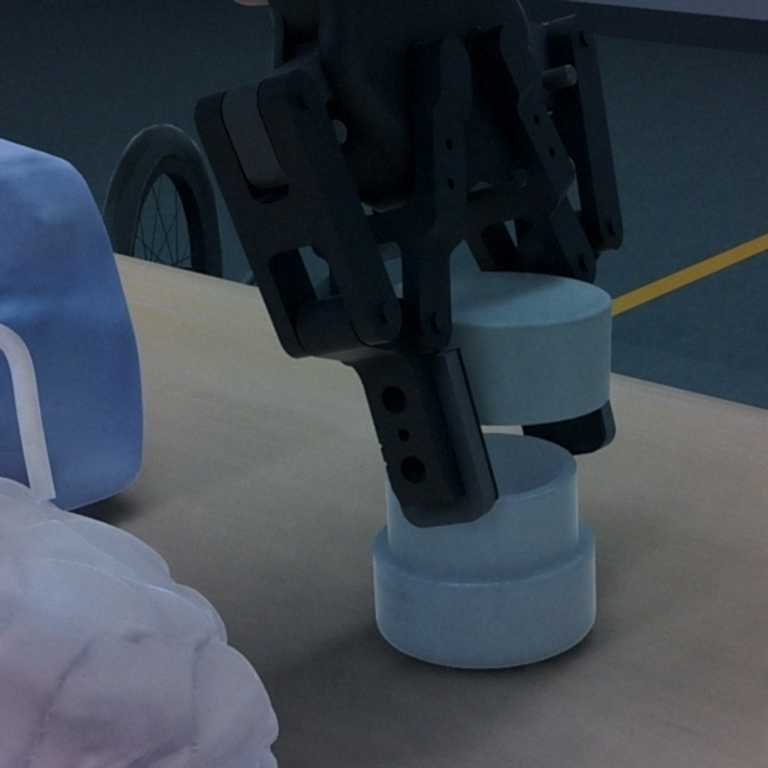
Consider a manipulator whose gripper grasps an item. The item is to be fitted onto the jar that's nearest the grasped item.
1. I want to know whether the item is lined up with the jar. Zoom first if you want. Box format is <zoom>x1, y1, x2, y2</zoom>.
<zoom>310, 230, 720, 640</zoom>
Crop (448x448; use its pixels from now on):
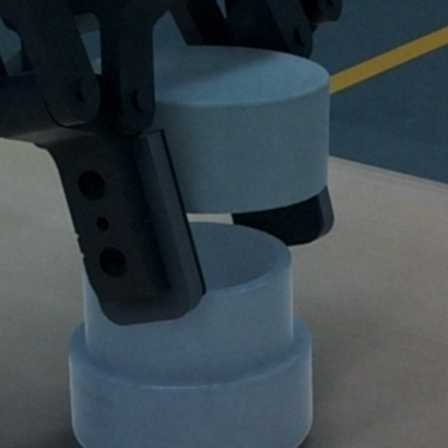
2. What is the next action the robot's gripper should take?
Tilt the item's top 2° to the left and 4° nearer to the camera, pivoting on its leading end. Move the item 3.7 mm to the left and 10.6 mm nearer to the camera. Then push it straight on.
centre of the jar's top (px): x=186, y=257
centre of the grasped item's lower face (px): x=201, y=178
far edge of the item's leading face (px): x=199, y=145
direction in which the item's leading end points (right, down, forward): [0.01, 0.96, 0.27]
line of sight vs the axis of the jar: 69°
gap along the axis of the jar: 13.8 mm
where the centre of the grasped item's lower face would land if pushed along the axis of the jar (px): x=203, y=238
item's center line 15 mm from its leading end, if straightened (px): x=199, y=110
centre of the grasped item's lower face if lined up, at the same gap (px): x=184, y=195
